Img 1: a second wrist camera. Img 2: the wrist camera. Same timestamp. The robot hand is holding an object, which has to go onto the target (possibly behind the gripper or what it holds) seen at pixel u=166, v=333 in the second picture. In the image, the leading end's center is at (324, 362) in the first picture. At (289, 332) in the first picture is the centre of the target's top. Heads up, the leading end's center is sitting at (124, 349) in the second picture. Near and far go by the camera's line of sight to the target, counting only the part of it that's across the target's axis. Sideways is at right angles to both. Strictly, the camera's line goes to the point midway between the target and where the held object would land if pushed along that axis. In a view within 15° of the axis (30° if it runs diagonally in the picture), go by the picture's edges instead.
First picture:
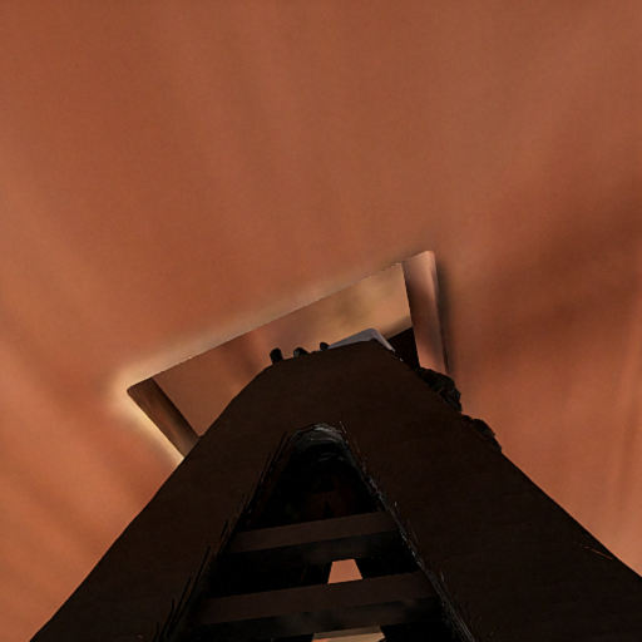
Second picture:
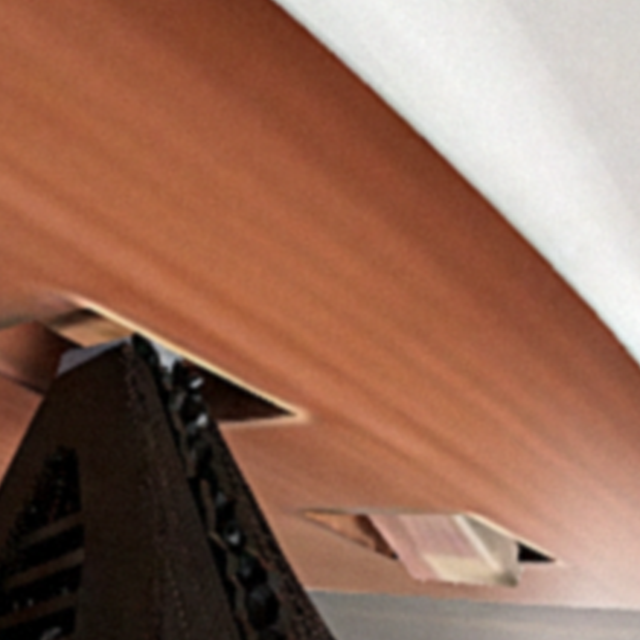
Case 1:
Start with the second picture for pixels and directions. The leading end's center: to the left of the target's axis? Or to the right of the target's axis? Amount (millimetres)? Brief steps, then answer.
Leading end at (124, 349), target at (166, 333)
Gap along the axis ≈ 3.7 mm
Pushed straight on, it lands at (131, 322)
Its miss has a component of 36.7 px to the left
Scale that way ≈ 7.7 px/mm
Offset = 36.7 / 7.7 = 4.8 mm
So: 4.8 mm left
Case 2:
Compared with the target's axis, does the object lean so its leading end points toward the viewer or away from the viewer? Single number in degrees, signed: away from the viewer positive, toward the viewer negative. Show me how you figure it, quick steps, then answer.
If it were straight, the object would be seen about 71° from end-on
It's seen about 68° from end-on
Its back end leans 71 - 68 = 3° toward the viewer, so its leading end points away from the viewer
So: +3
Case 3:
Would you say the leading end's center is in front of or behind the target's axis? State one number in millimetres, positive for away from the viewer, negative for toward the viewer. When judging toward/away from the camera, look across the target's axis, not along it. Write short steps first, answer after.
The second picture: leading end at (124, 349), target at (166, 333)
The first picture: leading end at (324, 362), target at (289, 332)
Let g be the gap along the axis, d the offset away from the second picture's camera, and s the offset to the right in the second picture
s ≈ -4.8 mm
In the second picture it looks 3.4 mm out along the axis: 0.93 g + 0.36 d + 0.01 s = 3.4
In the first picture it looks 2.2 mm across the axis (right is positive): 0.87 d - 0.5 s = 2.2
Solving: g = 3.8 mm, d = -0.2 mm
So: -0.2
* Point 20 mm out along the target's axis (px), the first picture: (345, 437)
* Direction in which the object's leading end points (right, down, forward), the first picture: [-0.28, -0.52, 0.81]
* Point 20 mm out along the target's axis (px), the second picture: (128, 479)
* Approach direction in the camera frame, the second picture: [0.25, -0.91, 0.32]
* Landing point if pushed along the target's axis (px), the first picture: (315, 347)
